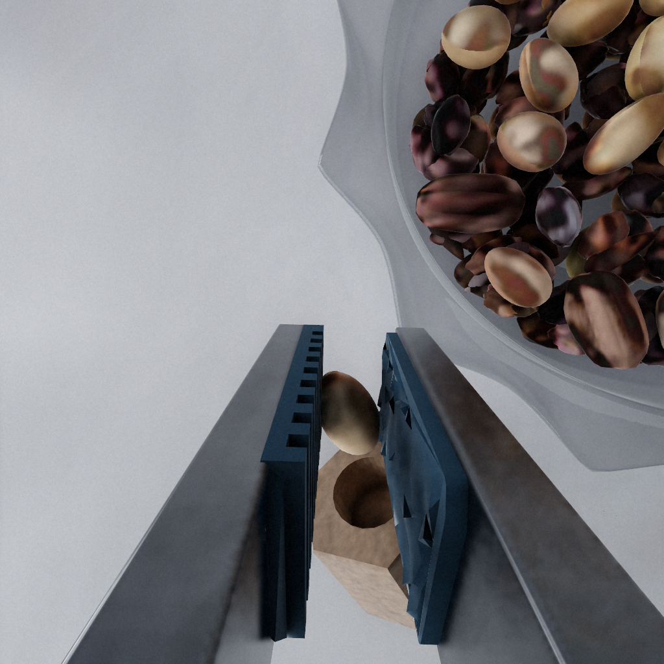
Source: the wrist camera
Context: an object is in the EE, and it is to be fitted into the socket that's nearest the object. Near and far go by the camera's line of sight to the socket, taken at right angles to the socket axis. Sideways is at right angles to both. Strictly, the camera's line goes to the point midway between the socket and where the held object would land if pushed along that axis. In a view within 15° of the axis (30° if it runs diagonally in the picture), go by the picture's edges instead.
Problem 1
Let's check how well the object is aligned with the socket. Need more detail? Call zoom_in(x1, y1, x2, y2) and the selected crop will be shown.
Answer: zoom_in(250, 350, 510, 610)
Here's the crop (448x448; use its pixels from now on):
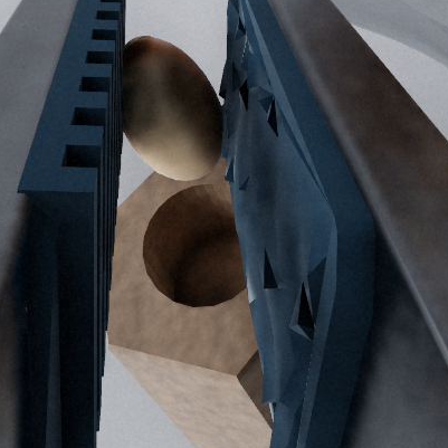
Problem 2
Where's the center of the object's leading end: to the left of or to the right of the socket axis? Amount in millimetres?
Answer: right, 4.0 mm
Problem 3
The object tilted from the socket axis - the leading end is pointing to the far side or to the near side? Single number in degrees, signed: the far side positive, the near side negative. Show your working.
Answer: If it were straight, the object would be seen about 42° from end-on
It's seen about 49° from end-on
Its back end leans 49 - 42 = 7° to the far side, so its leading end points to the near side
Final answer: -7
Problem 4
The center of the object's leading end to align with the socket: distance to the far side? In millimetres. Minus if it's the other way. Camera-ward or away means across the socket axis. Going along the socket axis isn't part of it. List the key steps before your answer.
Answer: Leading end at (195, 168), socket at (201, 241)
Gap along the axis ≈ 10.3 mm
Pushed straight in, it lands at (220, 214)
Its miss has a component of 12.4 px to the far side
Scale that way ≈ 6.44 px/mm
Offset = 12.4 / 6.44 = 1.9 mm
Final answer: -1.9
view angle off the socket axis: 36°
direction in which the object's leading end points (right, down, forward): [0.37, 0.85, 0.37]
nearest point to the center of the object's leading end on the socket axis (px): (174, 195)
